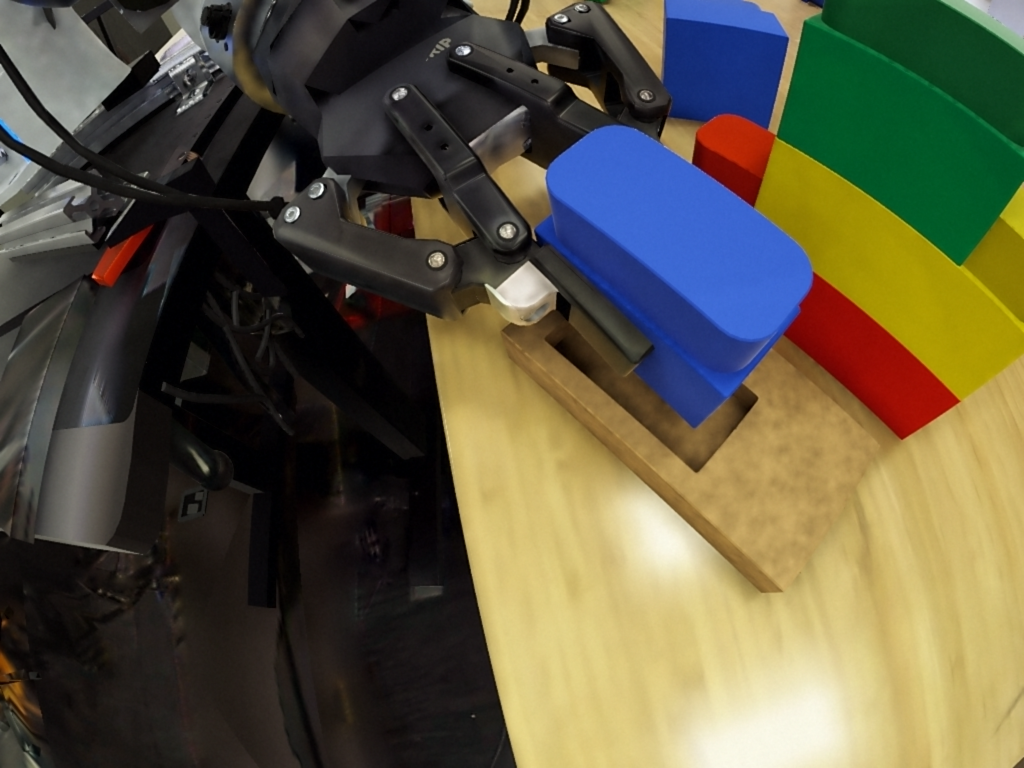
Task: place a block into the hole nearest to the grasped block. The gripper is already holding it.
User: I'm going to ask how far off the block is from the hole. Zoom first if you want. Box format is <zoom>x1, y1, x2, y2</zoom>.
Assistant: <zoom>380, 100, 840, 560</zoom>
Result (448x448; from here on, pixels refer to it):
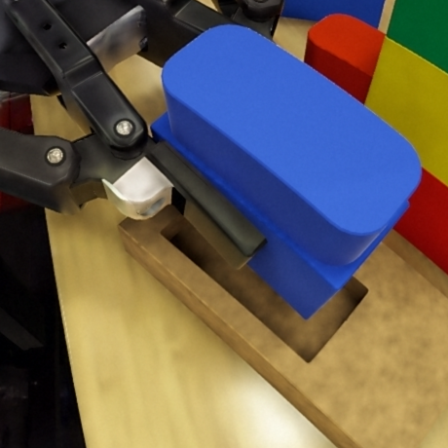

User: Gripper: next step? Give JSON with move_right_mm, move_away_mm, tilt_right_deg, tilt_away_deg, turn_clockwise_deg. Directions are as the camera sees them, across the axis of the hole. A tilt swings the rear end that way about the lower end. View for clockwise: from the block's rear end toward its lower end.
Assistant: {"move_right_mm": 2.5, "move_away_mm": -11.5, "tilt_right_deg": -1, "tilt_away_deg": 9, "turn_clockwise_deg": -1}

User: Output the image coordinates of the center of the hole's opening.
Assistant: [264, 260]

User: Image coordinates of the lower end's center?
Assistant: [266, 219]

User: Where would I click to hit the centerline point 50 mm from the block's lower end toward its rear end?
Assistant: [285, 133]

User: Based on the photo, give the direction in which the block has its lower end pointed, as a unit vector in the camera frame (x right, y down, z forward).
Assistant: [0.19, 0.27, 0.95]

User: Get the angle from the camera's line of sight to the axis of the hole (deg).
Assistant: 28°

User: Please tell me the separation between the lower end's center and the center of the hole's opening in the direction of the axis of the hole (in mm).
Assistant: 6 mm

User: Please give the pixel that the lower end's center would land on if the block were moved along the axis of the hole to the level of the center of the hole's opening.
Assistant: [264, 229]

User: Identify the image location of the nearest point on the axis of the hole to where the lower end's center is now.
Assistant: [266, 251]

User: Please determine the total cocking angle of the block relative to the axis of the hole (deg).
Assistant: 9°
